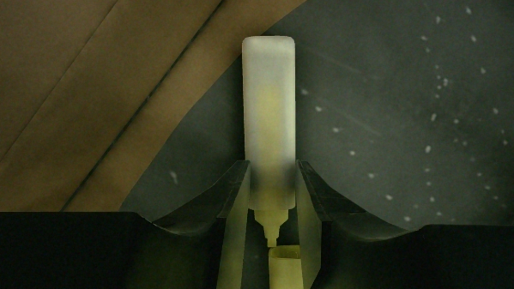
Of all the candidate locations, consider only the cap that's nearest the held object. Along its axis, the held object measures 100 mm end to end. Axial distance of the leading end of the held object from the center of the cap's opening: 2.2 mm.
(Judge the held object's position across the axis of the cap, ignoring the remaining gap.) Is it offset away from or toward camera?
Away
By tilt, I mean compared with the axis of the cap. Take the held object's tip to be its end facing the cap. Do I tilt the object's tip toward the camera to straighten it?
Yes.
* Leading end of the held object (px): (271, 246)
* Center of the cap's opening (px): (292, 251)
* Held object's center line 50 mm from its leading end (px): (270, 150)
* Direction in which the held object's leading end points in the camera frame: [0.01, 0.97, 0.25]
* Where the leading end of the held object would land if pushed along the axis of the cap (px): (272, 250)
